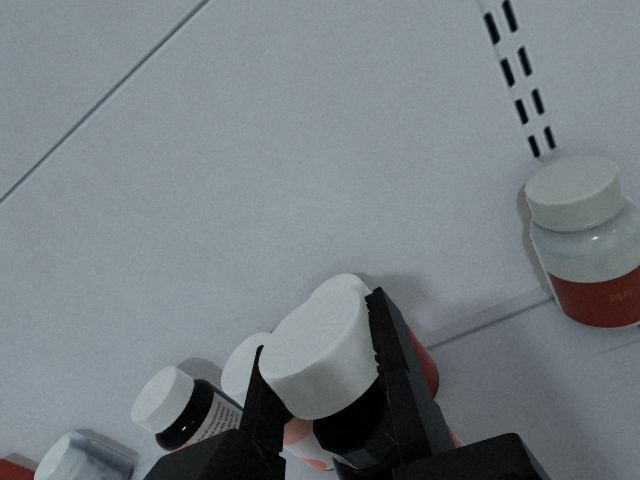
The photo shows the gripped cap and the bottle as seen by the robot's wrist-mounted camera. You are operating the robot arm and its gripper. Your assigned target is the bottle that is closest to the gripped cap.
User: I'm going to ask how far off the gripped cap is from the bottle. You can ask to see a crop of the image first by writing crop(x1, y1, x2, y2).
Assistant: crop(230, 130, 580, 480)
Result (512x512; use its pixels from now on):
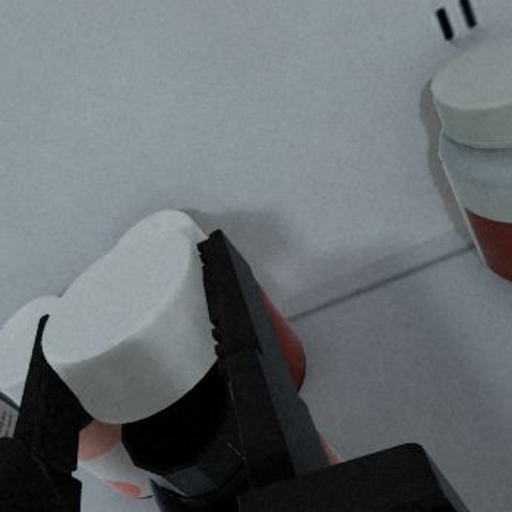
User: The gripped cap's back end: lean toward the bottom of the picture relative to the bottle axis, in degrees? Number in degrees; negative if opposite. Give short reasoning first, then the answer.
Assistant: Leading end at (154, 341)
10 mm back along its center line: (133, 314)
If it were straight, that would be at (133, 320)
The difference has a component of 4.9 px toward the top of the picture
At about 3.95 px/mm, that's 4.9 / 3.95 = 1.2 mm
Its back end leans asin(1.2 / 10) = 7° that way, so its leading end points toward the bottom of the picture
Answer: -7
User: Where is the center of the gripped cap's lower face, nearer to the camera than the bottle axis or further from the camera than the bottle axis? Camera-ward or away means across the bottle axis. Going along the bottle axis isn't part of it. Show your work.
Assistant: Leading end at (154, 341), bottle at (172, 404)
Gap along the axis ≈ 38.4 mm
Pushed straight on, it lands at (223, 409)
Its miss has a component of 43.6 px nearer to the camera
Scale that way ≈ 2.67 px/mm
Offset = 43.6 / 2.67 = 16.3 mm
Answer: Nearer
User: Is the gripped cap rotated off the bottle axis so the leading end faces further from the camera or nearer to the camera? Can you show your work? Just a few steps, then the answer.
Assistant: If it were straight, the gripped cap would be seen about 47° from end-on
It's seen about 58° from end-on
Its back end leans 58 - 47 = 11° further from the camera, so its leading end points nearer to the camera
Answer: Nearer
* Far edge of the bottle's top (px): (140, 371)
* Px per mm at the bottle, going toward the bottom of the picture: 3.2
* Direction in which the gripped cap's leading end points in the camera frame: [0.56, 0.79, 0.25]
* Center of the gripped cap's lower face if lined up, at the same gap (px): (103, 341)
